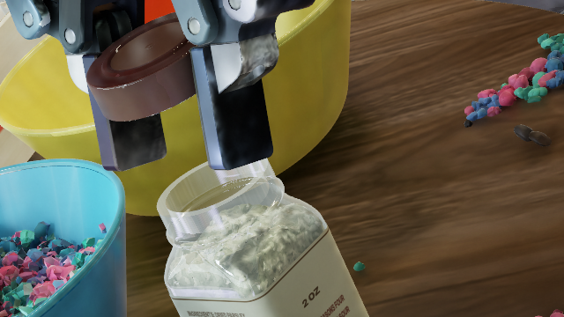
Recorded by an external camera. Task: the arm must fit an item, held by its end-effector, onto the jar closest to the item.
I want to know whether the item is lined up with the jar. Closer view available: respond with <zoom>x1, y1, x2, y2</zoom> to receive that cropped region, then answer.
<zoom>60, 17, 360, 317</zoom>
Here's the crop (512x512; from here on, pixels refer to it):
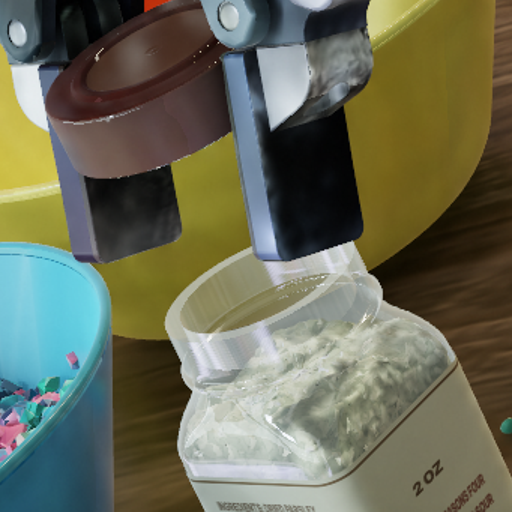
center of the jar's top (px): (259, 284)
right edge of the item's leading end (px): (295, 50)
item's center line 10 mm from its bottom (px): (159, 62)
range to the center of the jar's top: 65.3 cm
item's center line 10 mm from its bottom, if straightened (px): (161, 60)
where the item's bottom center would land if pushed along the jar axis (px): (265, 277)

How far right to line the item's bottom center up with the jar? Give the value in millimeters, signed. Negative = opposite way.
-1.6

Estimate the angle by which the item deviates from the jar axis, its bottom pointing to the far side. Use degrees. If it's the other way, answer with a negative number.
1.3

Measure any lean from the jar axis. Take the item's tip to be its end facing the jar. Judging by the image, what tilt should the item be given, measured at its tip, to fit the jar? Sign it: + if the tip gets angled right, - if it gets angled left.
-2.3°

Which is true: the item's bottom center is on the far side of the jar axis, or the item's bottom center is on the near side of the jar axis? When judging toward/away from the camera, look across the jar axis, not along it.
far side

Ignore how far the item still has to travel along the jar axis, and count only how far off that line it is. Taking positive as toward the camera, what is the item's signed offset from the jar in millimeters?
-2.1 mm
